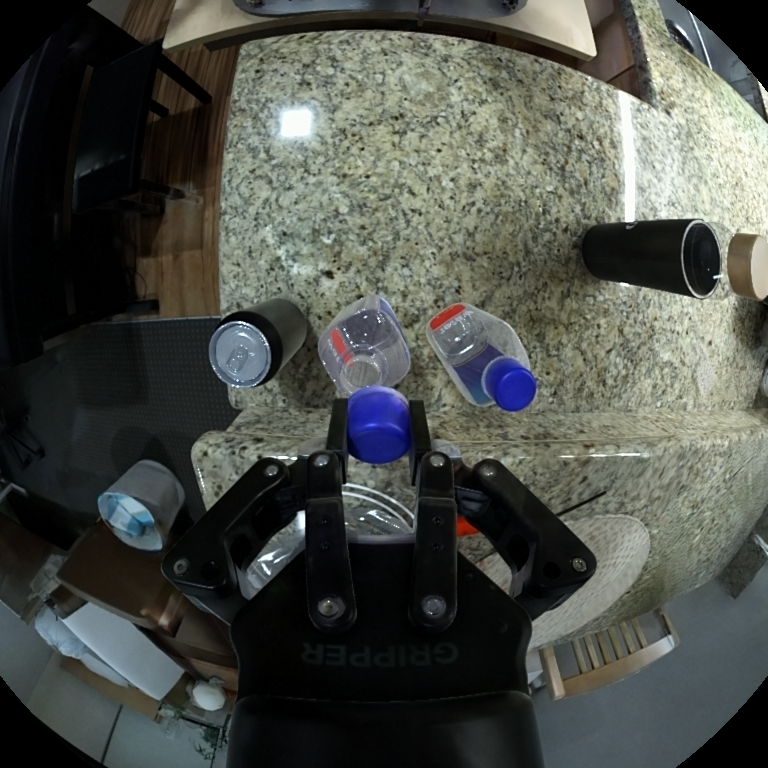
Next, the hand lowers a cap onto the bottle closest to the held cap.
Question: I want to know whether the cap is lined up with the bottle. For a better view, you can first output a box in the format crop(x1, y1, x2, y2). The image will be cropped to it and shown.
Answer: crop(300, 330, 440, 470)
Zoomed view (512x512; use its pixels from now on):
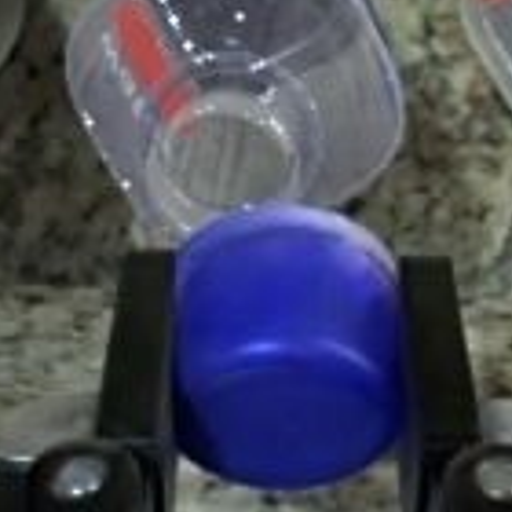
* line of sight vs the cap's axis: 46.8°
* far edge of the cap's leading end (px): [274, 362]
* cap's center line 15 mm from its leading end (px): [283, 377]
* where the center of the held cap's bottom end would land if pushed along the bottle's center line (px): [282, 187]
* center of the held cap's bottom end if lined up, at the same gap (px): [208, 278]

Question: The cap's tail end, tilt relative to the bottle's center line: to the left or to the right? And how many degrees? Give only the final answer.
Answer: 1.8° right
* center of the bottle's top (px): [222, 178]

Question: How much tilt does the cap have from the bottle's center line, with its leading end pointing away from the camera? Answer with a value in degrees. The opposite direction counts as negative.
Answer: -21.9

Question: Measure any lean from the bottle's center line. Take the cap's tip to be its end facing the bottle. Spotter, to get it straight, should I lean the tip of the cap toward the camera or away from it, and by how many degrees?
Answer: Away from the camera, 21.9°

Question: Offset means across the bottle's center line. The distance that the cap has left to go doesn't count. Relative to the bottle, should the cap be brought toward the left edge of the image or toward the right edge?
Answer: It should be brought toward the left edge.

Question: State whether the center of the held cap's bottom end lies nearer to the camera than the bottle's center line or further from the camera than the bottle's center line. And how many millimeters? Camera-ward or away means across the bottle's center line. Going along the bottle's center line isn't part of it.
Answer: 0.7 mm further
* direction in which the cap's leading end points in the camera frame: [-0.02, -0.67, 0.74]
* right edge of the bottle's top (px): [301, 184]
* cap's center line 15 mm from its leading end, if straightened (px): [282, 340]
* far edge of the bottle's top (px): [218, 251]
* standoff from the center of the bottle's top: 39.2 mm
